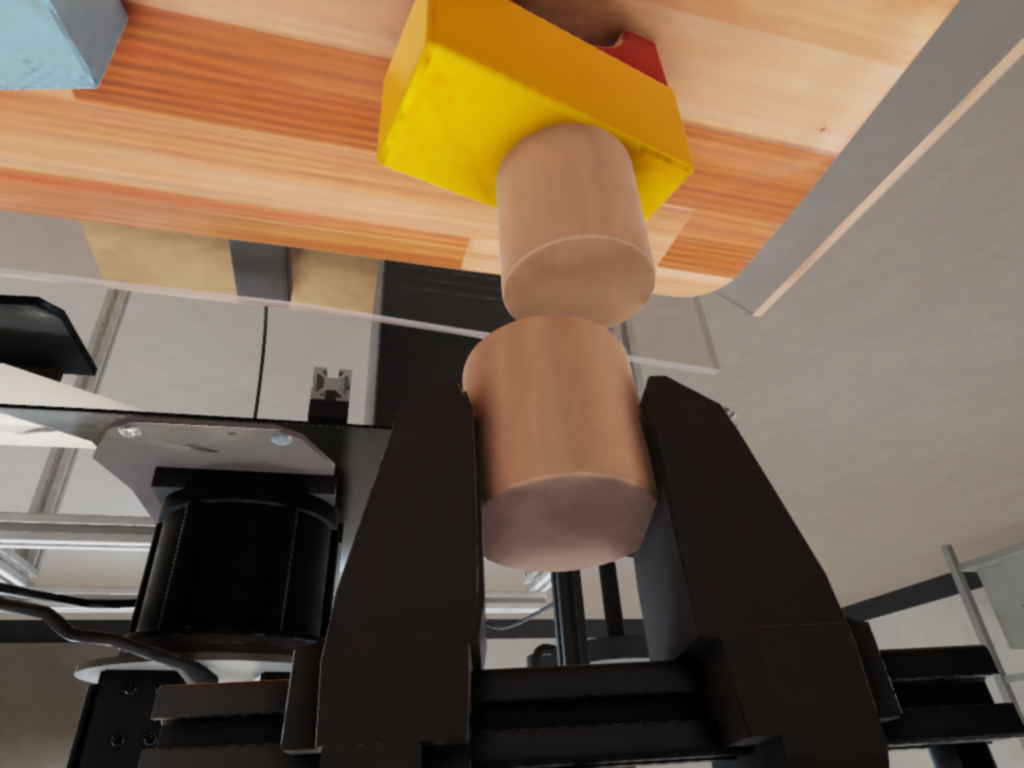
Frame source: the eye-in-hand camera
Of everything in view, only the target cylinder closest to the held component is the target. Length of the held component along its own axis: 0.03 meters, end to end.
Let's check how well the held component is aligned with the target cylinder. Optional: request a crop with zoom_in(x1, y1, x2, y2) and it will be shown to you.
zoom_in(280, 130, 740, 590)
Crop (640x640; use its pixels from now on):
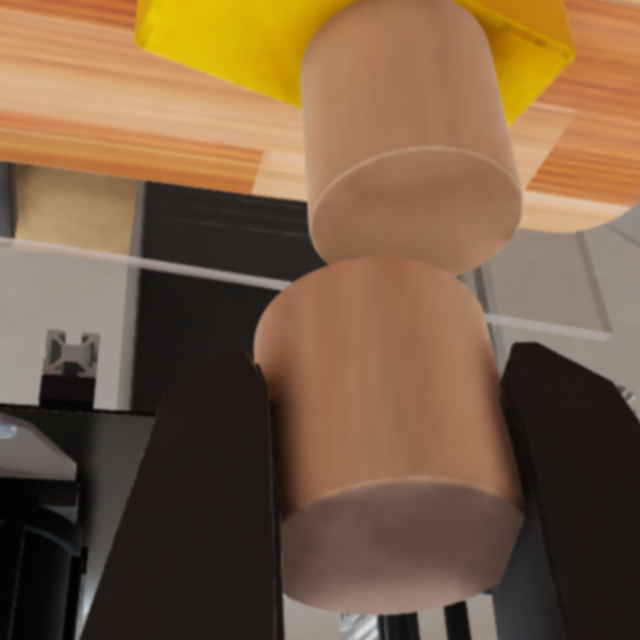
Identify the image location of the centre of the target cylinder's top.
[416, 225]
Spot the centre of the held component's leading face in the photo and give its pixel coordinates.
[369, 339]
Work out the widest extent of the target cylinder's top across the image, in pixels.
218 px
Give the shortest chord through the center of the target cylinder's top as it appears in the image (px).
137 px
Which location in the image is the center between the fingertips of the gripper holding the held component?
[380, 407]
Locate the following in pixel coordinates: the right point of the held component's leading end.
[485, 323]
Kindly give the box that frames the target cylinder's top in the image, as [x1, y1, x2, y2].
[308, 147, 524, 288]
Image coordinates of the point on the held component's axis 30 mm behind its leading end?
[395, 553]
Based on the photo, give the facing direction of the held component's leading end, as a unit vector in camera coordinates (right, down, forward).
[-0.06, -0.75, 0.66]
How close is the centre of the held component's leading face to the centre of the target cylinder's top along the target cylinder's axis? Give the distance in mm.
16 mm
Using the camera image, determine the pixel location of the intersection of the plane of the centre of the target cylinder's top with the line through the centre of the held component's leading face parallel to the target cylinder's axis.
[360, 240]
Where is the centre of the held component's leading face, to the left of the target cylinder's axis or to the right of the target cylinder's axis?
left
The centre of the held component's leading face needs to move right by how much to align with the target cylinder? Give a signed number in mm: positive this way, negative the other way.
8
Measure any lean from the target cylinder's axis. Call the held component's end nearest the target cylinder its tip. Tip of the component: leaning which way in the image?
Left
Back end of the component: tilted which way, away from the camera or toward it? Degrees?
Toward the camera, 10°
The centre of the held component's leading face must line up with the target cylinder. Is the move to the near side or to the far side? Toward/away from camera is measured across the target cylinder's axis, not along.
near side
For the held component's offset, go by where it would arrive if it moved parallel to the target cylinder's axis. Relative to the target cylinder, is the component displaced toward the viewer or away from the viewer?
Away from the viewer
